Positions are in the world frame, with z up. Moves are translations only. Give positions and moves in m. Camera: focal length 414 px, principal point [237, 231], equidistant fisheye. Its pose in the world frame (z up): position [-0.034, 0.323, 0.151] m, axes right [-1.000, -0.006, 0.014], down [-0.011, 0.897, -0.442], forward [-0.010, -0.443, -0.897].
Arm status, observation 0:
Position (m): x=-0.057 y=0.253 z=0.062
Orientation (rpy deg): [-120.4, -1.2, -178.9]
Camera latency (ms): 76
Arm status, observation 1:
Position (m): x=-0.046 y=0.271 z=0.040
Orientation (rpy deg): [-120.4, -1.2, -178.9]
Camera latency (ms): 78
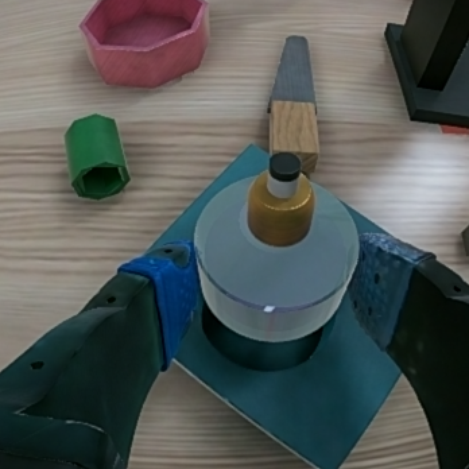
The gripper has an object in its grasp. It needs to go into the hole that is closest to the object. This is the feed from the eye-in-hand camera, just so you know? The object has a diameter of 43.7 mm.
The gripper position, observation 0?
x=-0.057 y=0.253 z=0.062
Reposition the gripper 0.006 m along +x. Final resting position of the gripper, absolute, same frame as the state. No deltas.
x=-0.040 y=0.271 z=0.040
